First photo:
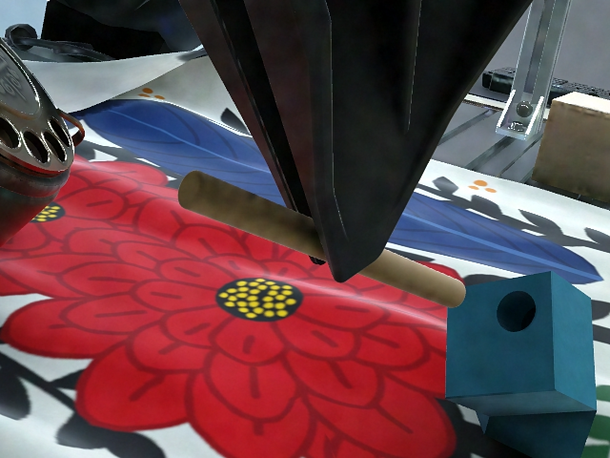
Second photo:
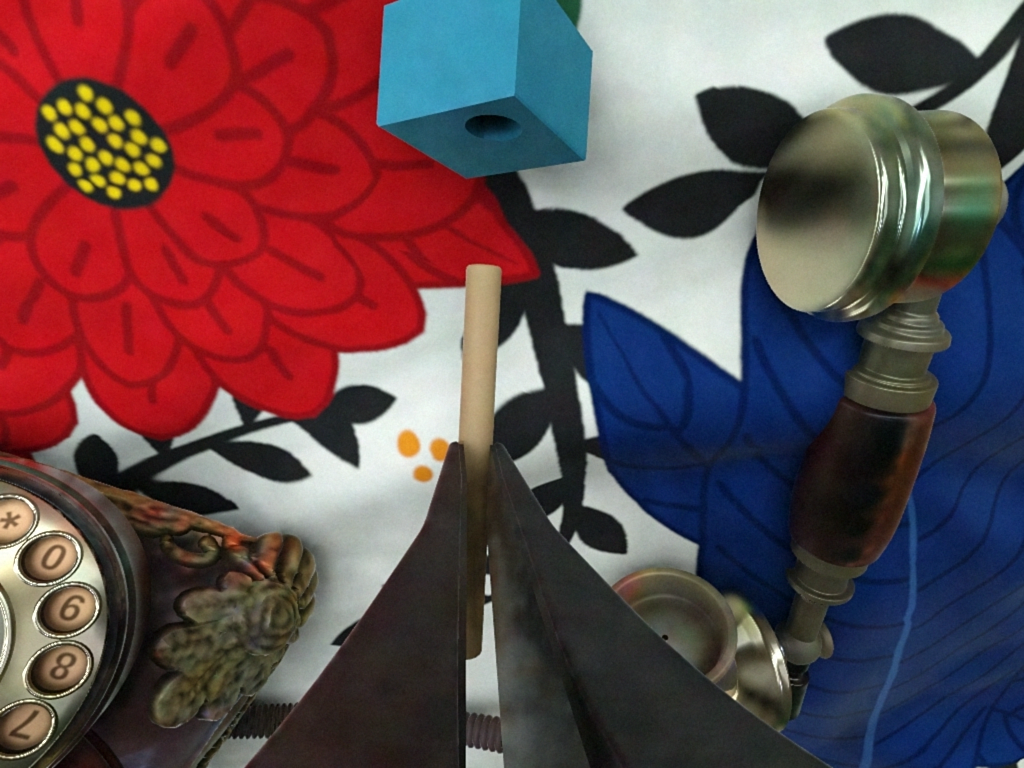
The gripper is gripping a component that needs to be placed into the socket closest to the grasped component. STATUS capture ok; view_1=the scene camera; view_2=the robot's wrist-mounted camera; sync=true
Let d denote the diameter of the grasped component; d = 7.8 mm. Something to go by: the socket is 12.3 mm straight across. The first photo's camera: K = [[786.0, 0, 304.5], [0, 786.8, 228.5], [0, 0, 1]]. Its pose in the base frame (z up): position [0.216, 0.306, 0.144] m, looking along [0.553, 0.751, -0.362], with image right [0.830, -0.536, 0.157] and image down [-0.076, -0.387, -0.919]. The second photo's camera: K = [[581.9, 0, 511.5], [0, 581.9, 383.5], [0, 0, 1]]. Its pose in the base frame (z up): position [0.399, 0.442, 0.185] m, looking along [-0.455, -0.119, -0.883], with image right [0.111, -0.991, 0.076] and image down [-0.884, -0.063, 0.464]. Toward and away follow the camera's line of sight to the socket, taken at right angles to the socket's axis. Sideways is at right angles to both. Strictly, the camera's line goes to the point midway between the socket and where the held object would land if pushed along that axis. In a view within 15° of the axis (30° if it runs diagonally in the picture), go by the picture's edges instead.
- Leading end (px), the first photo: (454, 294)
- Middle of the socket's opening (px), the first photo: (515, 311)
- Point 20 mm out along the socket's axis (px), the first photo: (480, 290)
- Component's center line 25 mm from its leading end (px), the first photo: (396, 271)
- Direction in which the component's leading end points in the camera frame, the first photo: [0.69, 0.28, 0.66]
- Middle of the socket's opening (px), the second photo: (493, 128)
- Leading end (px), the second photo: (484, 266)
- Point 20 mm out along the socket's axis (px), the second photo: (487, 221)
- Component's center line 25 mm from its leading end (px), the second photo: (478, 378)
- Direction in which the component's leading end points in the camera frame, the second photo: [0.05, -1.00, -0.08]
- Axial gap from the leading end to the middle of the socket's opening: 28.7 mm
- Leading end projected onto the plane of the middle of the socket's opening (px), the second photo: (492, 136)
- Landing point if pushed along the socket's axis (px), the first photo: (507, 324)
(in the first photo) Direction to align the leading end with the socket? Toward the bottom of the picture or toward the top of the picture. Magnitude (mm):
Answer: 4.4 mm up
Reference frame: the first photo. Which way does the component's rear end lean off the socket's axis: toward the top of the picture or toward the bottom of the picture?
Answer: Down
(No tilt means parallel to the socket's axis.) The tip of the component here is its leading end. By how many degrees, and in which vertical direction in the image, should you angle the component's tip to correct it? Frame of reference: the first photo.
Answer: 4.6° down
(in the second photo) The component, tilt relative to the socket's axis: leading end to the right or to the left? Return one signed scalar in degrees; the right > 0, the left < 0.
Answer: -0.8
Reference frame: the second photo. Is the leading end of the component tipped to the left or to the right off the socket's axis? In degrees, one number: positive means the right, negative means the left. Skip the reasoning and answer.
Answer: -0.8
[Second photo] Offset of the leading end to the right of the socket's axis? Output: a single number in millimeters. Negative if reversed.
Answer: -0.1
